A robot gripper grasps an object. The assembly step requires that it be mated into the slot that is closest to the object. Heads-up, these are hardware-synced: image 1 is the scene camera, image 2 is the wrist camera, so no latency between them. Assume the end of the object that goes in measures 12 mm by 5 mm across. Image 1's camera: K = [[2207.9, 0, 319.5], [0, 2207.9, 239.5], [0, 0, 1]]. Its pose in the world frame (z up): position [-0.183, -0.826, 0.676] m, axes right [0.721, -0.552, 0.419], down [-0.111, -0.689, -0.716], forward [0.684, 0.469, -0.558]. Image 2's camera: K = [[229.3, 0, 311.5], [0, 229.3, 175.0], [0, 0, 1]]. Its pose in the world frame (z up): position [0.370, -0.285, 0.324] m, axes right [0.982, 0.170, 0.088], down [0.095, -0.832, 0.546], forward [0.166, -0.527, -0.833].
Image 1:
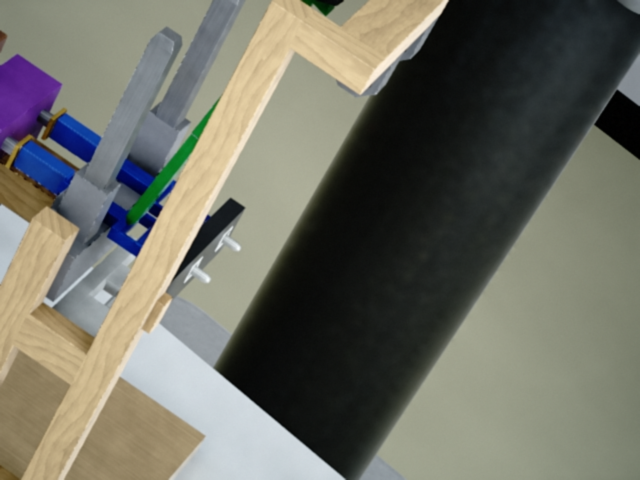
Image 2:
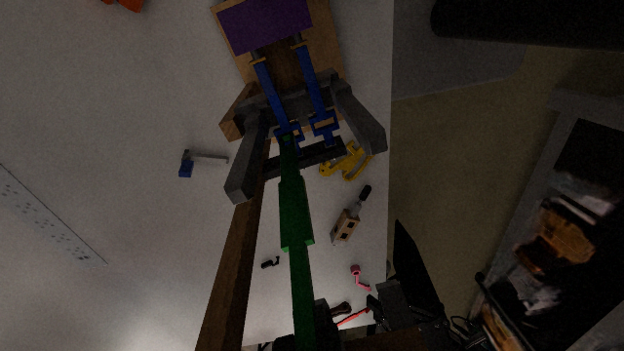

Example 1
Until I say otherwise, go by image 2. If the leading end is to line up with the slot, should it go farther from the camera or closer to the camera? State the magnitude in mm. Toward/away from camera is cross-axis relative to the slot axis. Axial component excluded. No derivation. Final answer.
Farther, 3.2 mm
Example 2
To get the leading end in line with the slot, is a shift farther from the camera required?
Yes
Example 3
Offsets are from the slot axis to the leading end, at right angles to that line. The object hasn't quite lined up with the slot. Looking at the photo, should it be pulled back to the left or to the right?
It should be pulled back to the right.
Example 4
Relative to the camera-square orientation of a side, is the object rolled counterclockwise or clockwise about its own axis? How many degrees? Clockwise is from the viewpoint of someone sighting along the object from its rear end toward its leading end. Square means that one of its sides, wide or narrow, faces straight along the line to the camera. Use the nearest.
Counterclockwise, 17°
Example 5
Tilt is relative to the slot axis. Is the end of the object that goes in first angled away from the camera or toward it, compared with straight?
toward
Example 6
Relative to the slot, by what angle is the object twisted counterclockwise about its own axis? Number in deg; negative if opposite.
1
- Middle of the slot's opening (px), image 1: (139, 226)
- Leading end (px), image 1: (132, 219)
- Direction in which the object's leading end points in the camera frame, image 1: [-0.55, 0.62, 0.57]
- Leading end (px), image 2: (286, 133)
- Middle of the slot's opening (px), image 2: (289, 136)
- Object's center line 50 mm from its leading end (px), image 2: (290, 174)
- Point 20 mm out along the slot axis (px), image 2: (289, 147)
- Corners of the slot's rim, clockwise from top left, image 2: (277, 136), (298, 128), (301, 136), (281, 143)
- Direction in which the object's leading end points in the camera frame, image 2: [-0.14, -0.66, 0.74]
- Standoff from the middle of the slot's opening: 1.5 mm
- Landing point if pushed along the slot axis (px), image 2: (286, 132)
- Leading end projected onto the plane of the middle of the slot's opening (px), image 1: (130, 222)
